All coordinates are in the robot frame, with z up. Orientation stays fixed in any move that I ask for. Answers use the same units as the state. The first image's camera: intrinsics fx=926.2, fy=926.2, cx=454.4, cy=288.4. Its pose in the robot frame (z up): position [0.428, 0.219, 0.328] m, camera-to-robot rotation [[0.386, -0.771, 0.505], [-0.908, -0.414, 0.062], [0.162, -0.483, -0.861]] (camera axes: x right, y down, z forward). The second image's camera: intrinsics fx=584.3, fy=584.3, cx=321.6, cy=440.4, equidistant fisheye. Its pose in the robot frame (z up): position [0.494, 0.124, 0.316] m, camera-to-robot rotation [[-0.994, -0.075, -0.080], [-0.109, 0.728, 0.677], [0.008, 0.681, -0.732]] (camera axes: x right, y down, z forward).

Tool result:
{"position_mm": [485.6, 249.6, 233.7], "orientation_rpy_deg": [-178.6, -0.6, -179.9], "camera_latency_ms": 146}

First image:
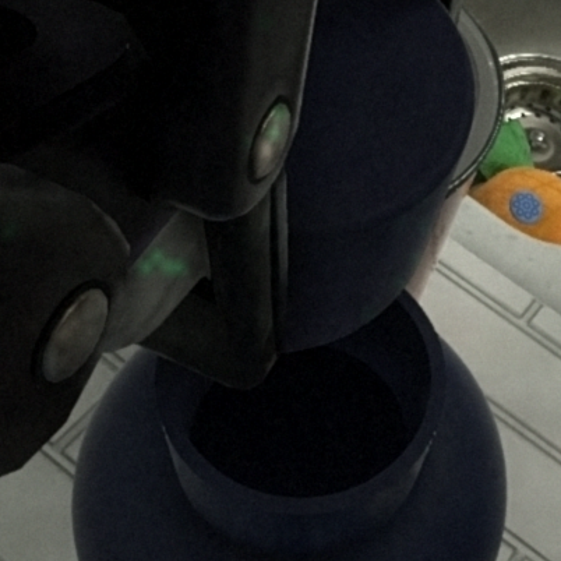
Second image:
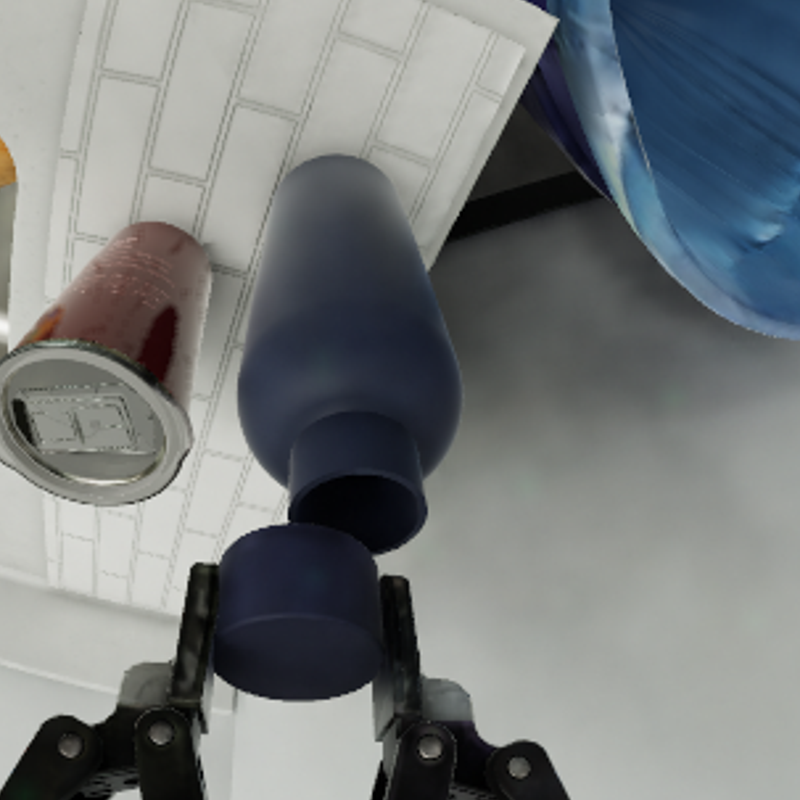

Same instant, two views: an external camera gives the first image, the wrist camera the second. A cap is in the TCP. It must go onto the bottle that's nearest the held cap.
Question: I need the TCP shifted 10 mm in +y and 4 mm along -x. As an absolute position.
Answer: [481.6, 259.6, 233.7]

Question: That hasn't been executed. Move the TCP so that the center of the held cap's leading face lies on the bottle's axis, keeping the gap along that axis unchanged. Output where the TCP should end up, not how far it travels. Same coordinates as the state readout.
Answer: [471.3, 235.9, 233.7]
